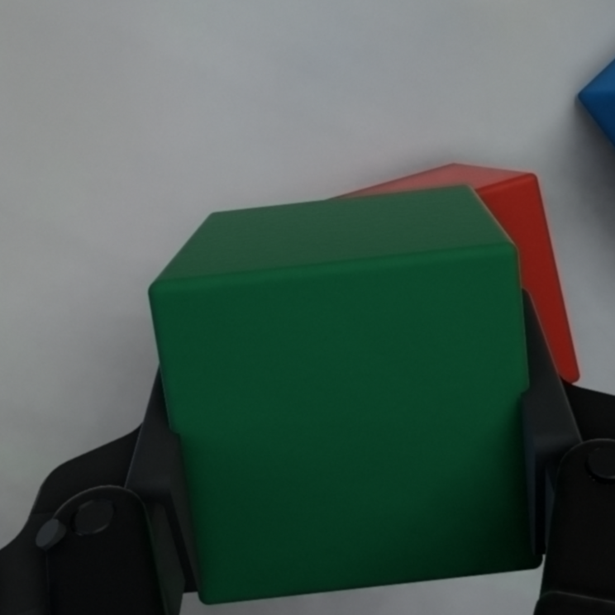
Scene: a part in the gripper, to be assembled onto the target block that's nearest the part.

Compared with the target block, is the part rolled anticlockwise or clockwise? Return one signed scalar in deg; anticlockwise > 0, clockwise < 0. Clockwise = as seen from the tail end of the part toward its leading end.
-7.2
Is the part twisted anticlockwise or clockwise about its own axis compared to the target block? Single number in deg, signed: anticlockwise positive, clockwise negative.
-7.2
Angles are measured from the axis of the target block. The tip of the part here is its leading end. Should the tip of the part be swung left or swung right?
It should be swung left.
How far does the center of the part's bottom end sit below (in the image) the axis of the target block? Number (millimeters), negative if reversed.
-2.8
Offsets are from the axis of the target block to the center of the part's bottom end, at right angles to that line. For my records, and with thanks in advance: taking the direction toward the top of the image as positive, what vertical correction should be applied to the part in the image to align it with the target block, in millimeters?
-2.8 mm
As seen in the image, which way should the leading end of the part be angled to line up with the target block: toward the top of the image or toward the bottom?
bottom
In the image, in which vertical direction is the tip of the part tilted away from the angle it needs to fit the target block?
Up
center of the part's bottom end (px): (354, 319)
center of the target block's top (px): (460, 312)
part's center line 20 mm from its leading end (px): (353, 356)
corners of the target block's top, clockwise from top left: (323, 234), (539, 170), (584, 381), (380, 456)
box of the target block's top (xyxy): [323, 170, 584, 456]
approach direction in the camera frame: [-0.27, -0.09, 0.96]
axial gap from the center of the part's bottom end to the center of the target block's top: 11.9 mm
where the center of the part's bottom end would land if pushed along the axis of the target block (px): (339, 306)
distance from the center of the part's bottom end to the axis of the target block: 27.0 mm
